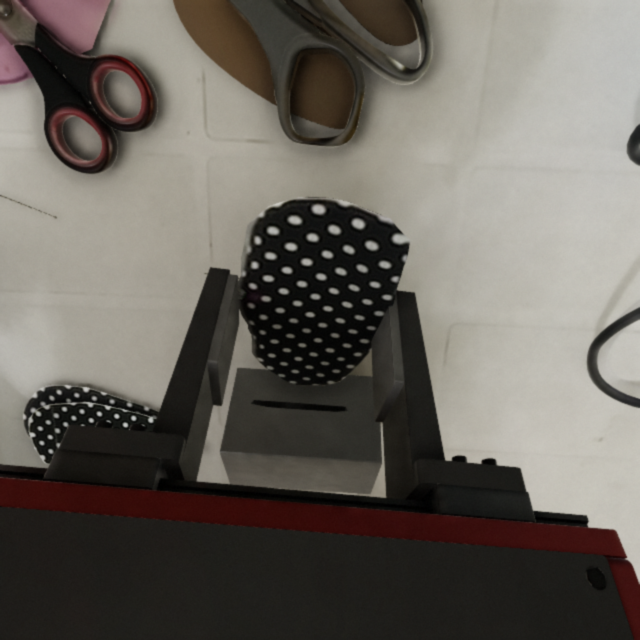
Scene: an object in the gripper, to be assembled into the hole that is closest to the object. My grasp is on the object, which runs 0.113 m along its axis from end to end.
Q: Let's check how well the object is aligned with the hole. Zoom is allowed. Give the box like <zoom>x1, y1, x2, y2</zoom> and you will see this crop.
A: <zoom>100, 90, 460, 450</zoom>
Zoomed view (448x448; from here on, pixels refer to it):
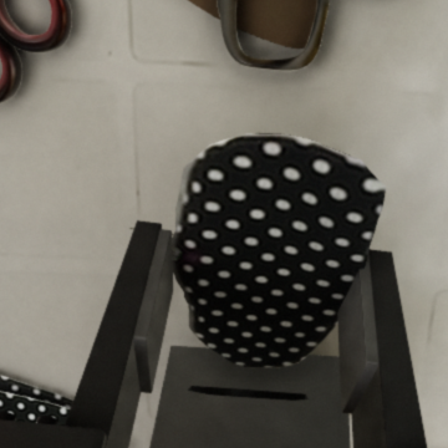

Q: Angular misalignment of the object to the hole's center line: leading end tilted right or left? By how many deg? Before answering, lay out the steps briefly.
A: Leading end at (251, 366)
50 mm back along its center line: (263, 296)
If it were straight, that would be at (252, 281)
The difference has a component of 10.7 px right
At about 3.23 px/mm, that's 10.7 / 3.23 = 3.3 mm
Its tail end leans asin(3.3 / 50) = 4° that way, so its leading end points left
So: left, 4°

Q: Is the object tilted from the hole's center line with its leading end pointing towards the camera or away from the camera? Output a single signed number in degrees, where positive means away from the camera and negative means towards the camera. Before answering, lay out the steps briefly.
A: Leading end at (251, 366)
50 mm back along its center line: (263, 296)
If it were straight, that would be at (252, 281)
The difference has a component of 14.2 px towards the camera
At about 2.48 px/mm, that's 14.2 / 2.48 = 5.7 mm
Its tail end leans asin(5.7 / 50) = 7° that way, so its leading end points away from the camera
So: +7

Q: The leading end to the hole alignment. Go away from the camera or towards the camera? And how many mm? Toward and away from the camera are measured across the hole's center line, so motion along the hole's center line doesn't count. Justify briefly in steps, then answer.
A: Leading end at (251, 366), hole at (248, 393)
Gap along the axis ≈ 10.2 mm
Pushed straight in, it lands at (251, 379)
Its miss has a component of 13.8 px away from the camera
Scale that way ≈ 2.24 px/mm
Offset = 13.8 / 2.24 = 6.2 mm
So: towards, 6.2 mm

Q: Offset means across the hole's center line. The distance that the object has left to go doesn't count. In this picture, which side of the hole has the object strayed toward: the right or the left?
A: It has strayed toward the right.
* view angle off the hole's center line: 29°
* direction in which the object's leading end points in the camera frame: [-0.11, 0.55, 0.83]
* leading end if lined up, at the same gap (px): (248, 380)
